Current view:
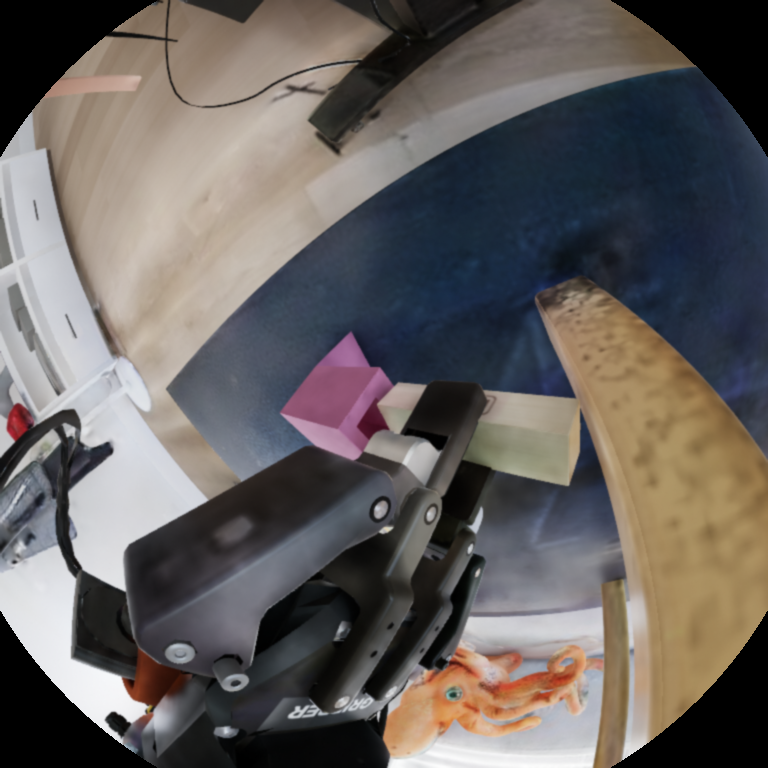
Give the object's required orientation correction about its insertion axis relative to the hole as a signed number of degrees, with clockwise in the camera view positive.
-12°
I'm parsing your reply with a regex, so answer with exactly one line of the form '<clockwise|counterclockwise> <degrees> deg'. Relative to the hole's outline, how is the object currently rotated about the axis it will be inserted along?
clockwise 12 deg
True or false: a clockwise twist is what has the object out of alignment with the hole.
True
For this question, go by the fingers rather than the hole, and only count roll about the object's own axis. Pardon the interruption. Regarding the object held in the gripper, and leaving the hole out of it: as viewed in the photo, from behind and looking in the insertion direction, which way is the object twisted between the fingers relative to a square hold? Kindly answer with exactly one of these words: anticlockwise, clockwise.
clockwise
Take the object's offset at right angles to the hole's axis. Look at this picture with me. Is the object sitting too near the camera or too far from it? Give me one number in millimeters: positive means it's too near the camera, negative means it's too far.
-3 mm
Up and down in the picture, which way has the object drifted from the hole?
Up
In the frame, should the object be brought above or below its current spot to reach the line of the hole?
Below
